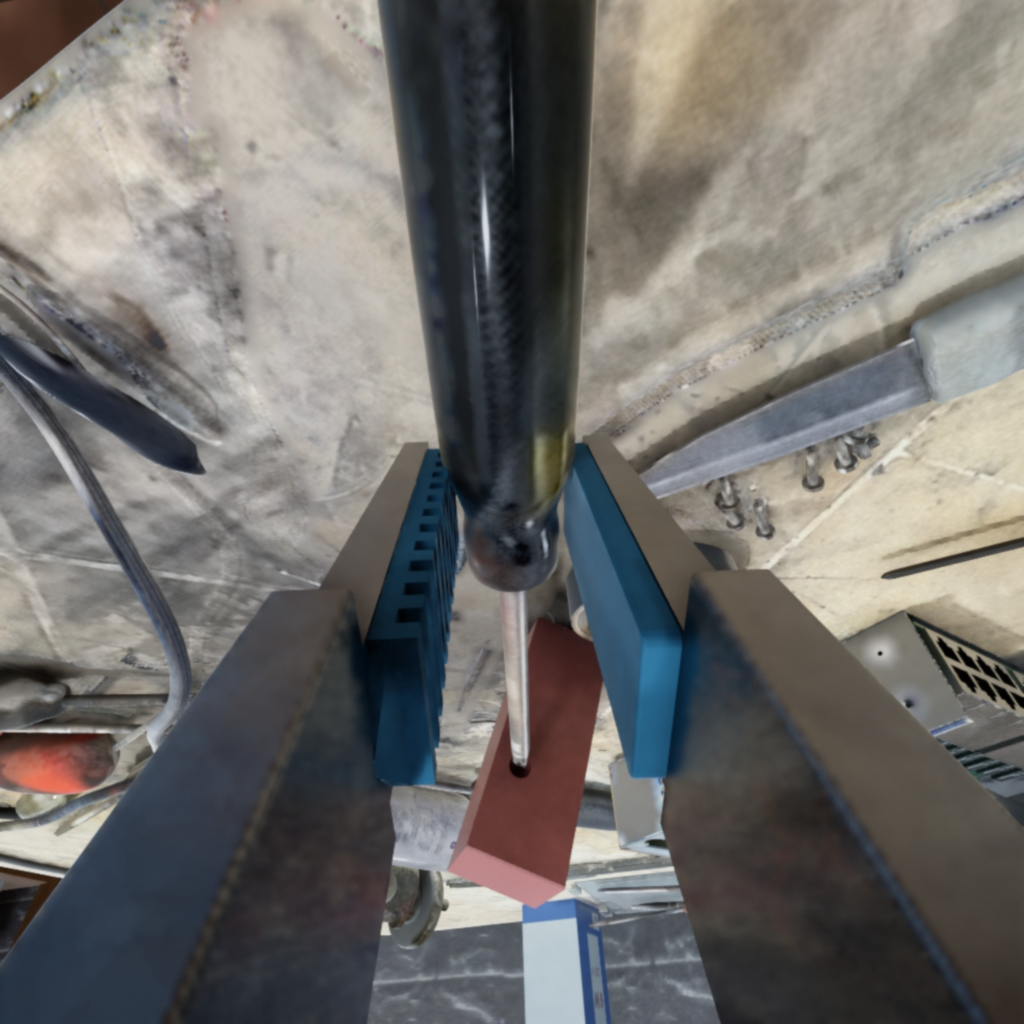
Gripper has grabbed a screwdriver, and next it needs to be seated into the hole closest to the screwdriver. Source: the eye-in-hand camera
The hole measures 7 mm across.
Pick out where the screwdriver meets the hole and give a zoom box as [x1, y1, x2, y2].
[470, 700, 580, 810]
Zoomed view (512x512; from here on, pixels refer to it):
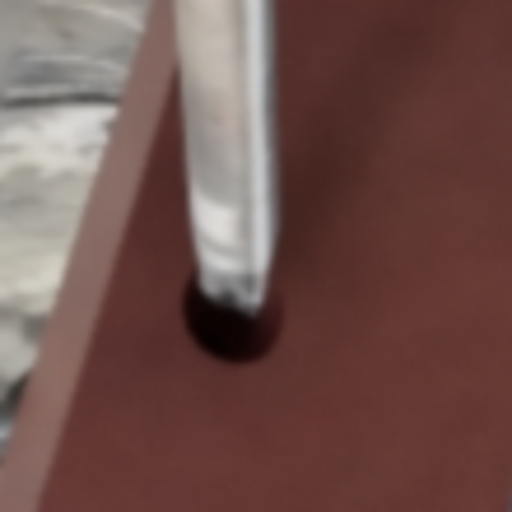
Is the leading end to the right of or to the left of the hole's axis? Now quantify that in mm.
Left, 0.3 mm
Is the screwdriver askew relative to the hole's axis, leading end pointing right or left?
Right
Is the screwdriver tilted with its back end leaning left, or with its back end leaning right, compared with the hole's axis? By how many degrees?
Left, 17°
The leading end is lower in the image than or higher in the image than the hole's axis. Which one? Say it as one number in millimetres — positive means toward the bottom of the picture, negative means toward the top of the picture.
0.3
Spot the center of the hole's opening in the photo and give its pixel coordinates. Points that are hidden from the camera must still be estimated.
(233, 308)
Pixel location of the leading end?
(239, 299)
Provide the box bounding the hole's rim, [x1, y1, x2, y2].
[182, 253, 284, 364]
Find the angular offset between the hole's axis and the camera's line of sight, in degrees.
25°
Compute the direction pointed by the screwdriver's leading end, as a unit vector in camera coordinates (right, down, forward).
[0.03, 0.69, 0.72]
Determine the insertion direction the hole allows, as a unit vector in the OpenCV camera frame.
[-0.27, 0.67, 0.69]
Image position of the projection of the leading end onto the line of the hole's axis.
(243, 295)
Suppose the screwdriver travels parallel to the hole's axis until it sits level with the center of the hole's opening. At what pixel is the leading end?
(229, 312)
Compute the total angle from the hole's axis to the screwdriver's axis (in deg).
17°
